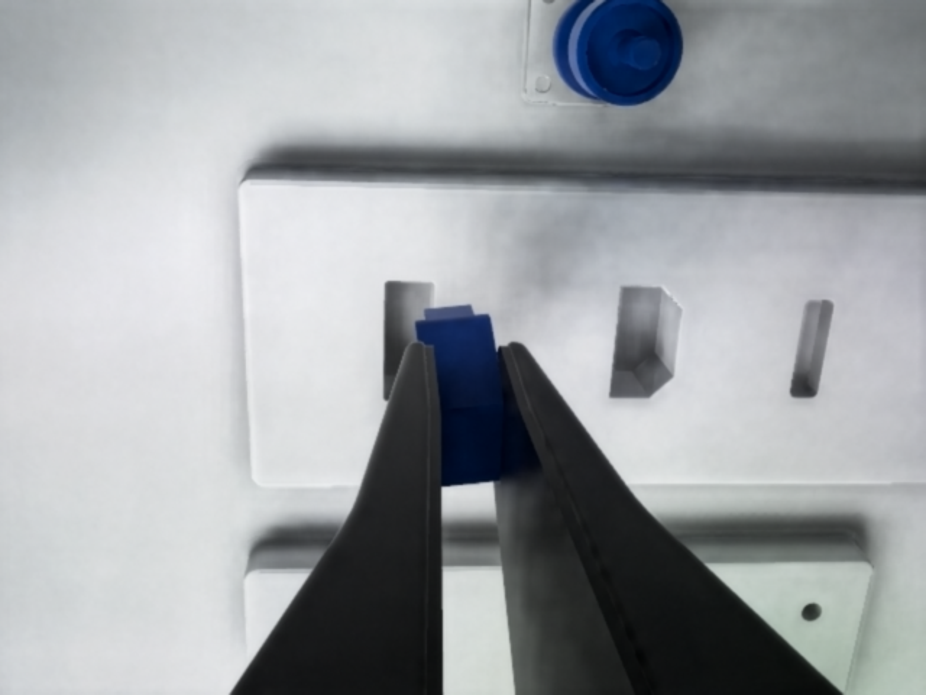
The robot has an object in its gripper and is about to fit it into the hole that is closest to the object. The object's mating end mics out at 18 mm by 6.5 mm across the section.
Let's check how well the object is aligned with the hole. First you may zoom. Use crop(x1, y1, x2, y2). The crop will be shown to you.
crop(330, 130, 700, 500)
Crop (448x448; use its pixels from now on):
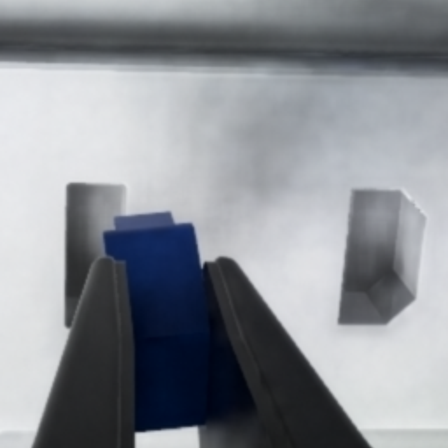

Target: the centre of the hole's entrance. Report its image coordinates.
(95, 257)

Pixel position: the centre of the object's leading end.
(149, 289)

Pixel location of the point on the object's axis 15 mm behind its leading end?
(159, 338)

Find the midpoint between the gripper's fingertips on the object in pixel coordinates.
(156, 279)

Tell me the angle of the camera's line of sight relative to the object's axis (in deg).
20

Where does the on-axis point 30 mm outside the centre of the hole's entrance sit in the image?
(102, 360)

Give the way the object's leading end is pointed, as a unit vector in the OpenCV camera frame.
[-0.08, -0.31, 0.95]

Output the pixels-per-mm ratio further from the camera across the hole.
7.4

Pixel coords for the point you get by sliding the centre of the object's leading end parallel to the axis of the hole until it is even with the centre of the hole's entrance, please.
(141, 248)

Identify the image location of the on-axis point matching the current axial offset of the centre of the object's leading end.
(98, 299)

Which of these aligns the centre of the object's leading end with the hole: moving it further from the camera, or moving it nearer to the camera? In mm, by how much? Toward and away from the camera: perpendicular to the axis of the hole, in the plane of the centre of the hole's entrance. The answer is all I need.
0.4 mm further

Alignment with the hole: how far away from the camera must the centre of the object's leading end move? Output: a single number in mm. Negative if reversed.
0.4

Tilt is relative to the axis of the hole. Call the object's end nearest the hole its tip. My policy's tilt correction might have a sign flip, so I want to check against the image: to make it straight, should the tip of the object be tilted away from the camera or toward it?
The tip should be tilted toward the camera.

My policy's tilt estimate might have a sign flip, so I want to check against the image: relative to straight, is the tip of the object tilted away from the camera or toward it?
The tip is tilted away from the camera.

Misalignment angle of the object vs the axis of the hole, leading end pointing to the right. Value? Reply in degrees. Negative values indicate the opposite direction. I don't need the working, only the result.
0

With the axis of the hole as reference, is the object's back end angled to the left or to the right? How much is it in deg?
0°

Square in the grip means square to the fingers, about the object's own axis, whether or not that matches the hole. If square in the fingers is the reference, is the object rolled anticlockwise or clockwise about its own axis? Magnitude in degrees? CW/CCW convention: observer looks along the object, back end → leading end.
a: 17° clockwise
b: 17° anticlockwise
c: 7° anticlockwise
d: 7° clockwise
c

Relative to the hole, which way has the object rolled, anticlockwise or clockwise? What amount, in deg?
7° anticlockwise

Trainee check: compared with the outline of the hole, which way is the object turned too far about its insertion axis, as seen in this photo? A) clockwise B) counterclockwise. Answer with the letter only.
B
